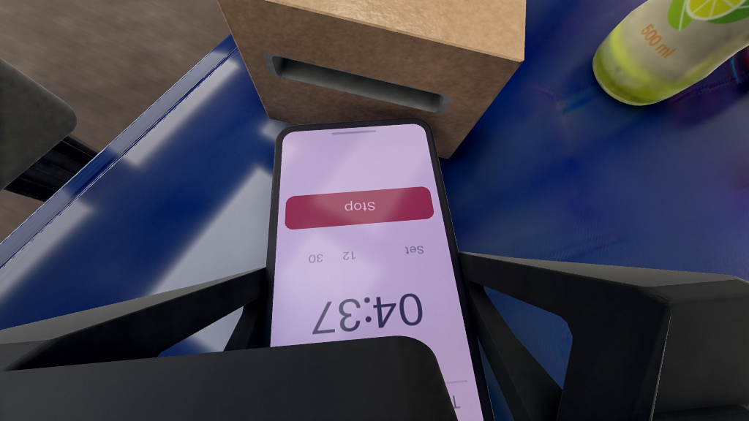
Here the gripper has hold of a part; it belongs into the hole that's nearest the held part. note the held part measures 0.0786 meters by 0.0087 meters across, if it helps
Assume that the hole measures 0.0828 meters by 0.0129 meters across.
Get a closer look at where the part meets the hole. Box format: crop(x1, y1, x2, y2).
crop(110, 0, 520, 410)
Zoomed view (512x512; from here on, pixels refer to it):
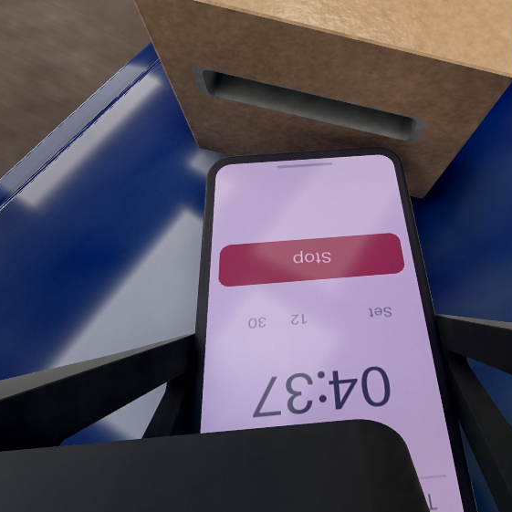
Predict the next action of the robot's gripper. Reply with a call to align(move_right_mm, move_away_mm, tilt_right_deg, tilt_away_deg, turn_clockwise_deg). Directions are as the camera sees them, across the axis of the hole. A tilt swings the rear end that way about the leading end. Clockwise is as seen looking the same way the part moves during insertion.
align(-2.9, -14.3, -14, 9, 6)
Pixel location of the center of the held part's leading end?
[304, 156]
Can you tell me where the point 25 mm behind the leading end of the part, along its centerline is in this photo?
[308, 207]
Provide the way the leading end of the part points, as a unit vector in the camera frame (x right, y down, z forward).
[-0.09, -0.91, 0.40]
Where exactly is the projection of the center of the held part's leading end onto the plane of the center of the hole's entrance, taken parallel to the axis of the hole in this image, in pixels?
[311, 132]
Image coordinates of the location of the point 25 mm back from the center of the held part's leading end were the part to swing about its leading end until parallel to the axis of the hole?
[291, 209]
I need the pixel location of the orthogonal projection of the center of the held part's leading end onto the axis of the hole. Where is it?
[303, 133]
